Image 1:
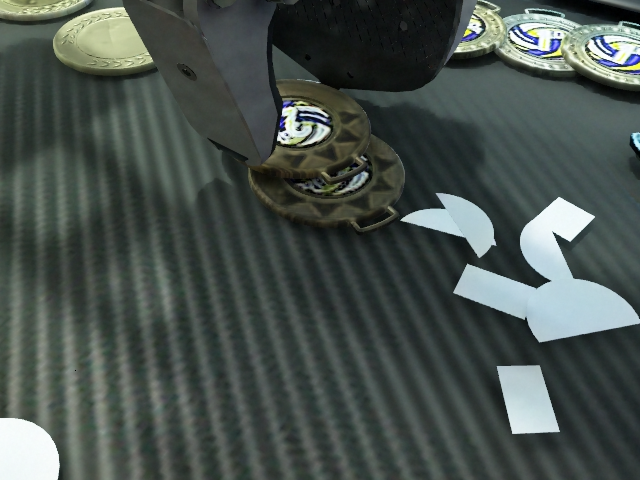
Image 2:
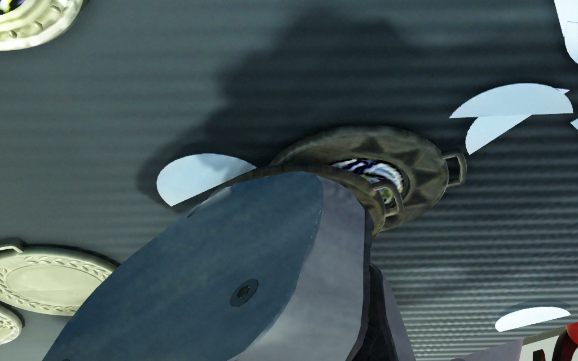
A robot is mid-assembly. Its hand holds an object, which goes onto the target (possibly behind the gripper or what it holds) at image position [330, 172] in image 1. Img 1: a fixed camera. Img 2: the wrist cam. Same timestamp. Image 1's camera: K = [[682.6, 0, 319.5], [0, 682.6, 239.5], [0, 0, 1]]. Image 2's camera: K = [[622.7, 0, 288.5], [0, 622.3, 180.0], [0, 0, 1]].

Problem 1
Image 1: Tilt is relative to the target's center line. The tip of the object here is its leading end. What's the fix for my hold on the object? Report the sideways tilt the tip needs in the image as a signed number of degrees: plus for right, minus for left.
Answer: 2°
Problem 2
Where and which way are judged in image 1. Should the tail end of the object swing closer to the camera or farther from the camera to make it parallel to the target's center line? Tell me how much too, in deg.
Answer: farther, 1°
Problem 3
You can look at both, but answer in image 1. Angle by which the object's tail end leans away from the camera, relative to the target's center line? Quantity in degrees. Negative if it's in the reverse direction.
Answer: -1
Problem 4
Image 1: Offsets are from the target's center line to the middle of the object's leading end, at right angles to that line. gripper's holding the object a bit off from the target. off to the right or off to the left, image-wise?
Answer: to the left
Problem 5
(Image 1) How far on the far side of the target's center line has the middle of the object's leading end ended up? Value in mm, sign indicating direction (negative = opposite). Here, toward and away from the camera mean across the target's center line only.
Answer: 10.7
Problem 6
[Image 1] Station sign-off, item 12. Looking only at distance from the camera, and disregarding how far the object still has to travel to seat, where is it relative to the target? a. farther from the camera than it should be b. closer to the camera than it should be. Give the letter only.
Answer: a
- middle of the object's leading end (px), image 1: (298, 132)
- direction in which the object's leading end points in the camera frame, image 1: [-0.08, 0.69, 0.72]
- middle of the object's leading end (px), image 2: (301, 215)
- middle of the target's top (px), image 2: (363, 189)
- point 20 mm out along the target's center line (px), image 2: (374, 279)
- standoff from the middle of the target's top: 3.2 mm
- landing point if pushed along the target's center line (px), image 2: (300, 202)
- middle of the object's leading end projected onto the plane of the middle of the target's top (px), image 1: (298, 142)
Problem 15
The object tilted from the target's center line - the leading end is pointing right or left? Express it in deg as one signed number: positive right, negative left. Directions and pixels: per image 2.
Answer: -2
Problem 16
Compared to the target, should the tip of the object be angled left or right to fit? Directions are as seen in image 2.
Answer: Right.
